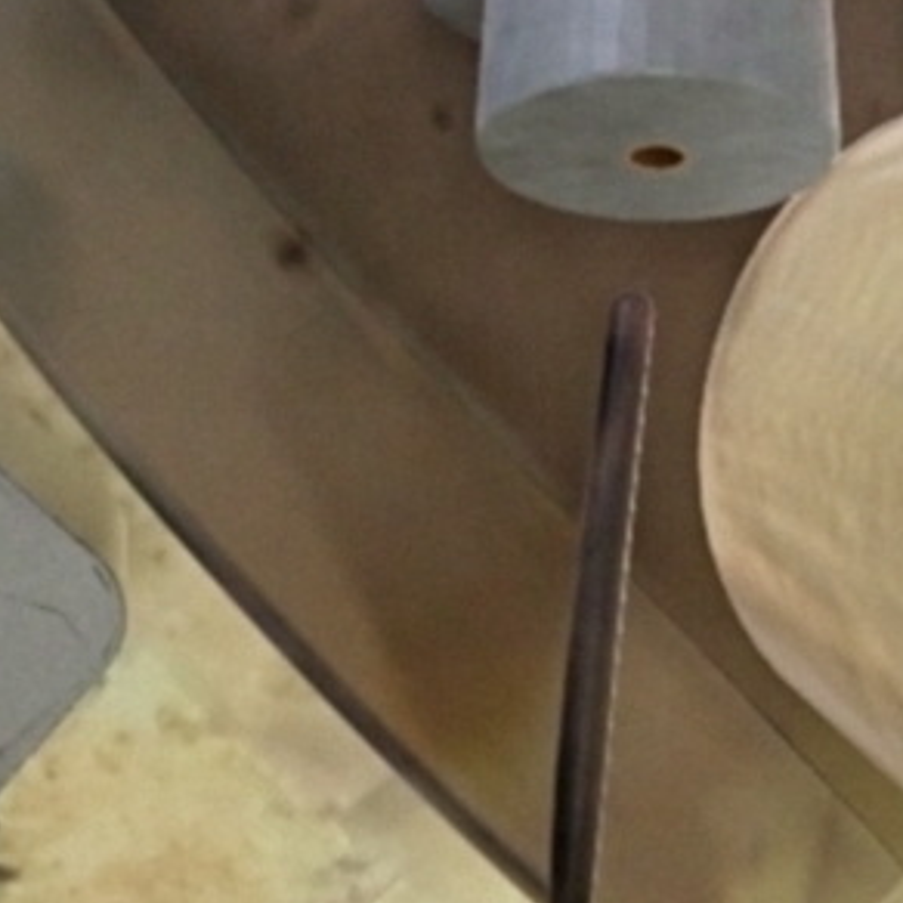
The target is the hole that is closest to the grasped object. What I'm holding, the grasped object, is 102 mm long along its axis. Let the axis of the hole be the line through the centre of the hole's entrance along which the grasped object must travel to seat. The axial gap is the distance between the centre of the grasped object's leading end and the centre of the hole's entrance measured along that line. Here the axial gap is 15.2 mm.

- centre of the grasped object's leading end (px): x=633, y=289
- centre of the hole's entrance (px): x=657, y=157
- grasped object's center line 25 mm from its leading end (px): x=612, y=514
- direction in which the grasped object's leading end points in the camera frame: [0.09, -0.99, 0.06]
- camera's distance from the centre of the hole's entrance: 13.9 cm
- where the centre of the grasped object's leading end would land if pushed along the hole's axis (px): x=634, y=162
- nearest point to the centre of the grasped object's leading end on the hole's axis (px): x=656, y=285
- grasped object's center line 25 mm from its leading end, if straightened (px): x=629, y=515

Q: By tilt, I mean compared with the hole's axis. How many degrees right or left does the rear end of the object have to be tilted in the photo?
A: 5° right.

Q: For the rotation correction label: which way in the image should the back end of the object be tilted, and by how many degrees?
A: Right, 5°

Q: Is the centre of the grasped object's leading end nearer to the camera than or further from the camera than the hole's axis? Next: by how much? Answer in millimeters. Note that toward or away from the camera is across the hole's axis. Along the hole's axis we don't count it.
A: 2 mm further

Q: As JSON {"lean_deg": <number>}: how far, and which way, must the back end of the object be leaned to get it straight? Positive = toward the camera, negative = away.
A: {"lean_deg": 14}

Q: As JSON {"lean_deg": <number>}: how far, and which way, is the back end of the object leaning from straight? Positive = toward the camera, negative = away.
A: {"lean_deg": -14}
